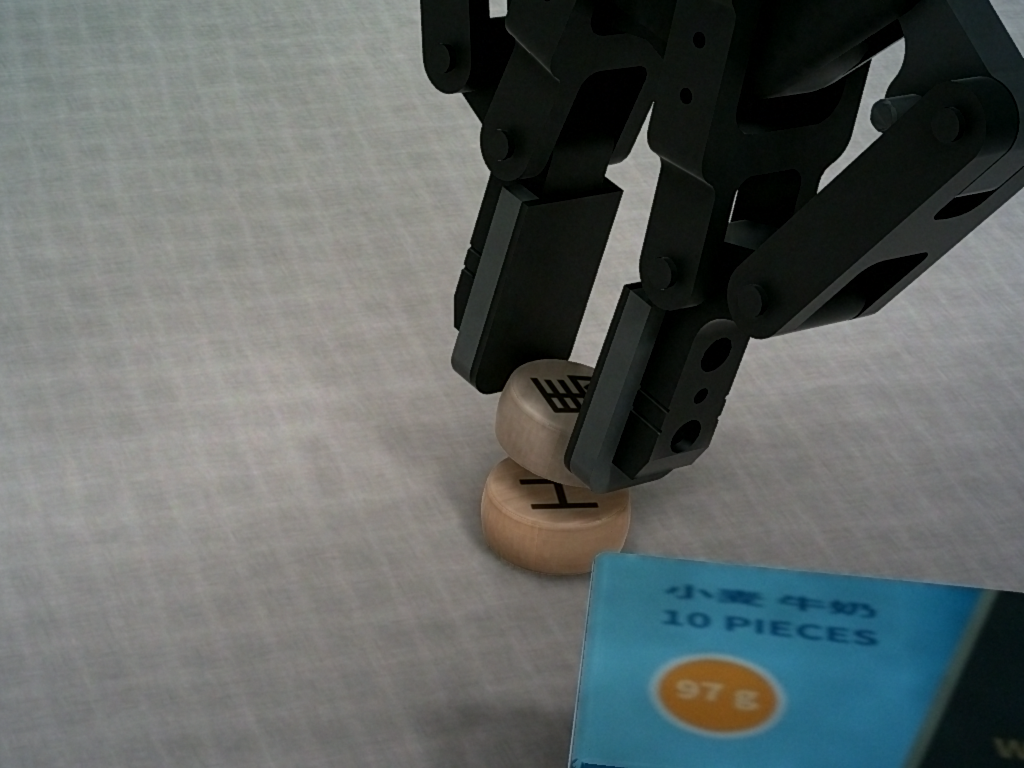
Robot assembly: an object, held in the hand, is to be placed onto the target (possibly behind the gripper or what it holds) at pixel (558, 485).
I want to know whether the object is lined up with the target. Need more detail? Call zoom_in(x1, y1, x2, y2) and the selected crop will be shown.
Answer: zoom_in(420, 350, 690, 620)
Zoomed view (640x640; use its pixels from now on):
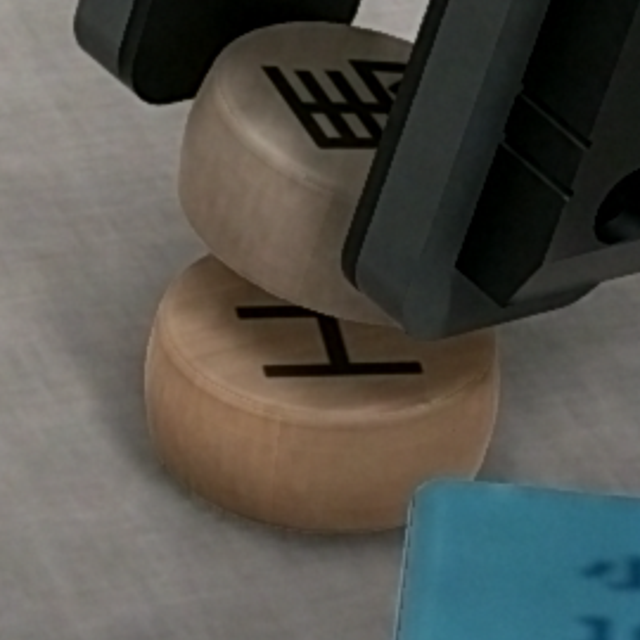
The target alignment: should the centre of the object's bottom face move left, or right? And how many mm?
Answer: 0.0 mm
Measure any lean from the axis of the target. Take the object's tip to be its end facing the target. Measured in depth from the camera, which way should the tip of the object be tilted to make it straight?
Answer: Away from the camera
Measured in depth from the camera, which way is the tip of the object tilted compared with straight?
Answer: Toward the camera
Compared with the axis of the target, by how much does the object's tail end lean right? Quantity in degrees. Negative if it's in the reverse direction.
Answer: 12
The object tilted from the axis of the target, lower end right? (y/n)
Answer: no
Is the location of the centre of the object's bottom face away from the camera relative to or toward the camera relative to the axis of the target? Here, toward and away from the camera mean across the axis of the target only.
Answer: away
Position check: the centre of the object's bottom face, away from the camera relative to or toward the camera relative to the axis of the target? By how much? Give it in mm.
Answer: away, 5.1 mm
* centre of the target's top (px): (327, 320)
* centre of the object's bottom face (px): (336, 232)
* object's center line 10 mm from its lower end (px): (376, 117)
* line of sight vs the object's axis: 60°
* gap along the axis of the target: 4.2 mm
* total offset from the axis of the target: 5.1 mm
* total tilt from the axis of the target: 12°
